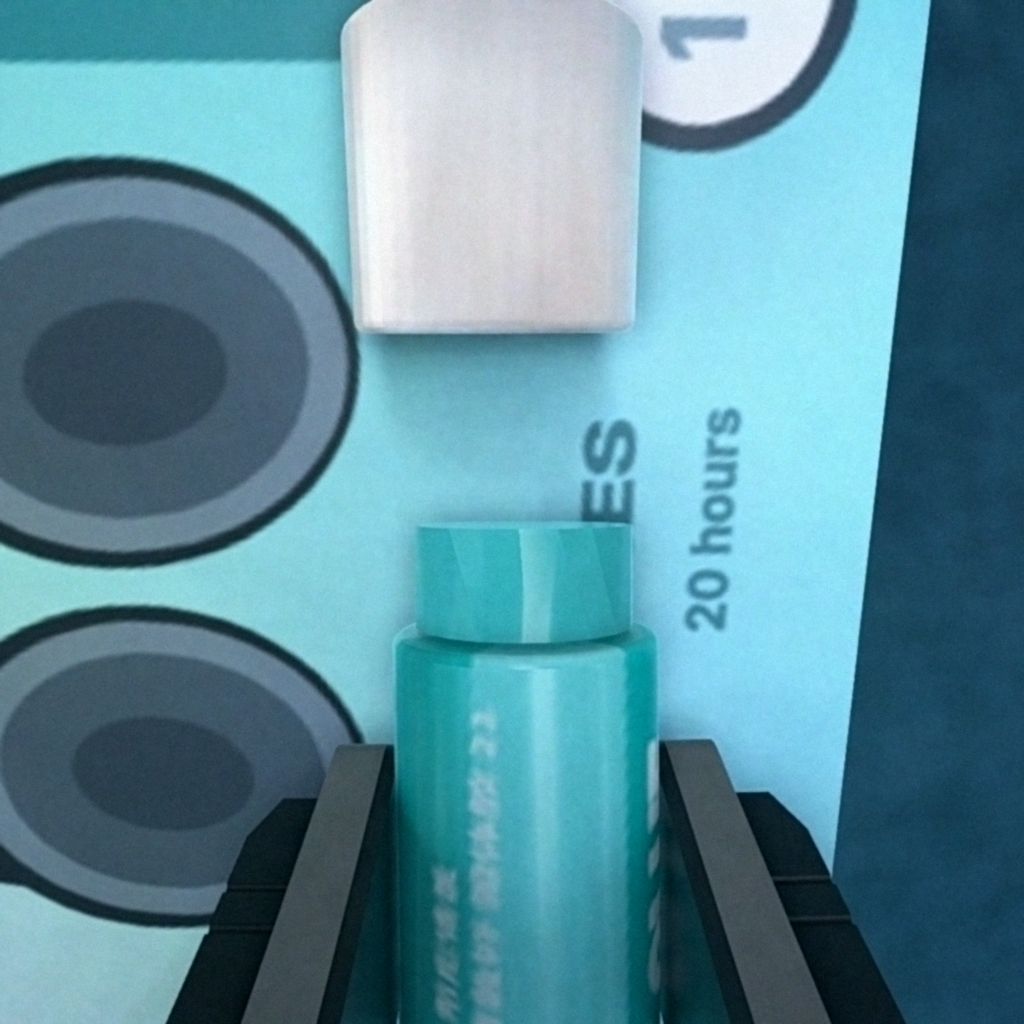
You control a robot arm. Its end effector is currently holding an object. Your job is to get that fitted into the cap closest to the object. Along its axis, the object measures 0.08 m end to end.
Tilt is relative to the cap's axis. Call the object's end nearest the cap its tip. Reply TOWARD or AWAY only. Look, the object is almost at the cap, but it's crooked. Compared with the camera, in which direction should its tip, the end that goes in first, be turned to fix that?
TOWARD
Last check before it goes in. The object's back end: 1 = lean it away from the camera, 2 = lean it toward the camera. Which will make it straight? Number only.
1
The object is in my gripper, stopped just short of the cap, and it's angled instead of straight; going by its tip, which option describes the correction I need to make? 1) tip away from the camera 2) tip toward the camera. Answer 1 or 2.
2
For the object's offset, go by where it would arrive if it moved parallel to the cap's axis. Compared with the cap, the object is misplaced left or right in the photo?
Right
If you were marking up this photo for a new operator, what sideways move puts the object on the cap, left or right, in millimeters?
Left, 2.7 mm
